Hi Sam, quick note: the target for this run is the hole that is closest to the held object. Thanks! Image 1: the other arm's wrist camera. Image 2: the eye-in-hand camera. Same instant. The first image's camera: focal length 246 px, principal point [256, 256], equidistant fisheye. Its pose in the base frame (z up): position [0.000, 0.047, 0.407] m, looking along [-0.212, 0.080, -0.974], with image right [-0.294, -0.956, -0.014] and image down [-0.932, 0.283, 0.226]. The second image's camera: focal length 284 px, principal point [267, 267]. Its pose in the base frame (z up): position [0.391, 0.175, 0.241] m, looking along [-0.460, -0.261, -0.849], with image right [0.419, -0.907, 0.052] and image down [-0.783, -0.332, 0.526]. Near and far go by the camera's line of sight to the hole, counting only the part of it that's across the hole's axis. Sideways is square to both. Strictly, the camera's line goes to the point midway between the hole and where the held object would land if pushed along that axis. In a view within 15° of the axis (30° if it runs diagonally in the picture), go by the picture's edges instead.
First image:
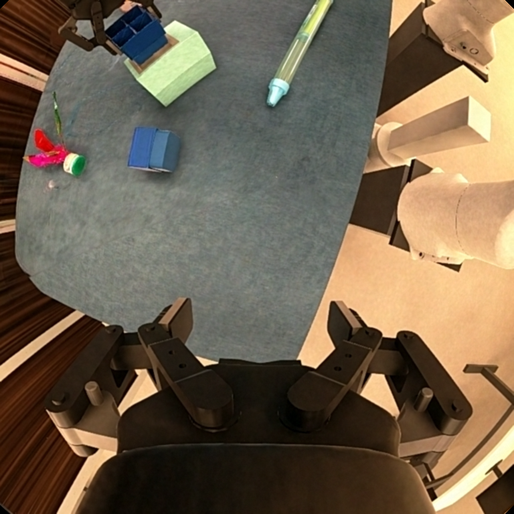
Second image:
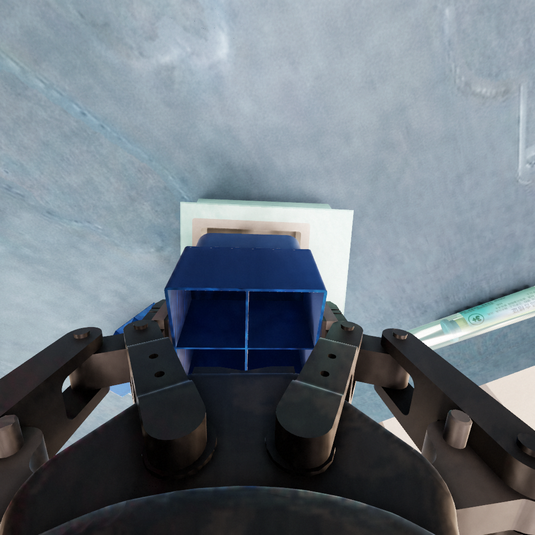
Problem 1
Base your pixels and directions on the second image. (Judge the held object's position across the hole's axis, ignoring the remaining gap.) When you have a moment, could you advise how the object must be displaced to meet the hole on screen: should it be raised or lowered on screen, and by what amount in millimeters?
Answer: Lowered, 3.2 mm
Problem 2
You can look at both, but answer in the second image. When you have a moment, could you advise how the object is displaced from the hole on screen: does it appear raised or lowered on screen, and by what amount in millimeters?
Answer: Raised, 3.2 mm
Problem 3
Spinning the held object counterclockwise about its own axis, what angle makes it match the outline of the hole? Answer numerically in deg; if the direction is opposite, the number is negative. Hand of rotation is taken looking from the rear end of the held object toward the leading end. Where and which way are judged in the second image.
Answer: -0.8
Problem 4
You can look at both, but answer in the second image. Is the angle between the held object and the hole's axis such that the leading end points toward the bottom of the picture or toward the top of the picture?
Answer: up
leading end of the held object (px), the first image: [145, 45]
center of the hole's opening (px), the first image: [151, 50]
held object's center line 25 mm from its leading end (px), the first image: [138, 37]
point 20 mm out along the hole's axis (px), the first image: [144, 43]
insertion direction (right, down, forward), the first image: [0.26, 0.06, 0.96]
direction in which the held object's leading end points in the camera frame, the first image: [0.05, -0.20, 0.98]
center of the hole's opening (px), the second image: [249, 278]
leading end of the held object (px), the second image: [248, 278]
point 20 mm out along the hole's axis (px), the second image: [249, 285]
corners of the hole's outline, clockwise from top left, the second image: [201, 227], [301, 231], [295, 325], [200, 323]
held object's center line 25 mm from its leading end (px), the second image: [247, 302]
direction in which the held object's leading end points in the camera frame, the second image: [-0.04, -0.49, 0.87]
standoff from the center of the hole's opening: 14.9 mm
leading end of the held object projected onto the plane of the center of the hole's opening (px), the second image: [248, 273]
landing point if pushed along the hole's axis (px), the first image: [150, 50]
